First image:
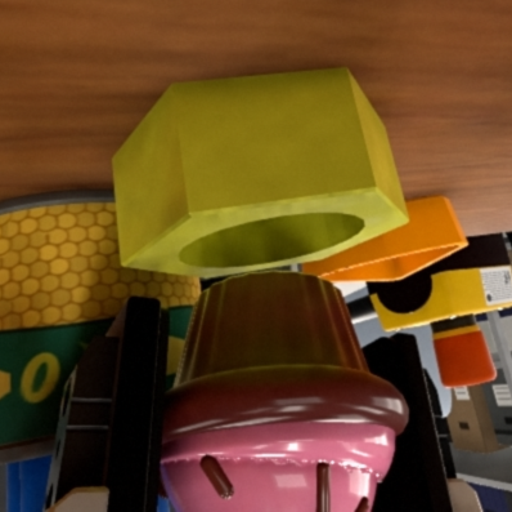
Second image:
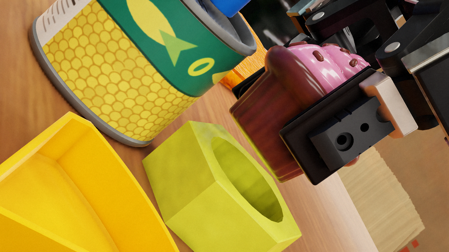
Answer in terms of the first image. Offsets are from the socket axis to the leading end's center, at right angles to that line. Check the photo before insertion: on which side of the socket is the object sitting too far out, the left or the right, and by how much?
The left, 2.9 mm

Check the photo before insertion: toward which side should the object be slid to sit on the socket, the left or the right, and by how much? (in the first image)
The right, 2.9 mm

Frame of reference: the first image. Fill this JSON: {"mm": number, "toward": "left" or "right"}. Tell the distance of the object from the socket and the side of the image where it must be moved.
{"mm": 2.9, "toward": "right"}

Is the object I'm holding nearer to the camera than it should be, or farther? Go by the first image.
It's farther than it should be.

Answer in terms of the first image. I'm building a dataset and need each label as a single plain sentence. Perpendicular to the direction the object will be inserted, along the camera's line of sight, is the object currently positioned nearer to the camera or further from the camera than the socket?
It is positioned further from the camera.

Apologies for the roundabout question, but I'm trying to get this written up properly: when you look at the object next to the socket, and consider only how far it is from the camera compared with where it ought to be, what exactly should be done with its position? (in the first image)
Move it closer to the camera

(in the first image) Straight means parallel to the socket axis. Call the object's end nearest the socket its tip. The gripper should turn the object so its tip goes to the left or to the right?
So the tip goes to the left.

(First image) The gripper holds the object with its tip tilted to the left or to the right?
The tip is tilted to the right.

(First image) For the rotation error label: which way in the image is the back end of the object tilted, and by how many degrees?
Left, 6.3°

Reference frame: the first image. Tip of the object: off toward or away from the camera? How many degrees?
Away, 15.9°

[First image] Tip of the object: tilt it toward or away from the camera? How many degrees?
Toward, 15.9°

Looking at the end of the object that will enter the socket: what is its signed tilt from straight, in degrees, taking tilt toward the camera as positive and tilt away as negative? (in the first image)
-15.9°
